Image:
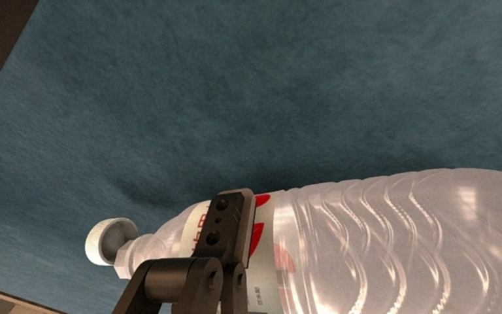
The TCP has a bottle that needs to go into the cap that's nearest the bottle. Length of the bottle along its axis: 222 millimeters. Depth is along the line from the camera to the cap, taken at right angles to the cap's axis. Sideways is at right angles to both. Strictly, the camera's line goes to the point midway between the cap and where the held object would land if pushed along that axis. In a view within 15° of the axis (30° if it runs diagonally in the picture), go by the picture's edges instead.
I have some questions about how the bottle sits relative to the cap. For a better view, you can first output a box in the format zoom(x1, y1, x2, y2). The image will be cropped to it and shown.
zoom(80, 184, 210, 314)
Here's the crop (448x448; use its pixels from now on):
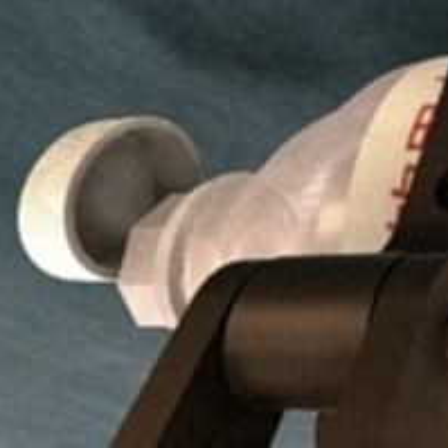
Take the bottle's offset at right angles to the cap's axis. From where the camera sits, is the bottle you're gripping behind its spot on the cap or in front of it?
Behind
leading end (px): (175, 259)
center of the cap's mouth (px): (139, 195)
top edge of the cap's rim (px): (153, 125)
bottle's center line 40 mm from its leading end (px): (330, 252)
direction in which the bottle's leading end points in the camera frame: [-0.93, 0.18, 0.31]
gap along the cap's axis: 2.3 mm
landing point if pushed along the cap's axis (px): (166, 259)
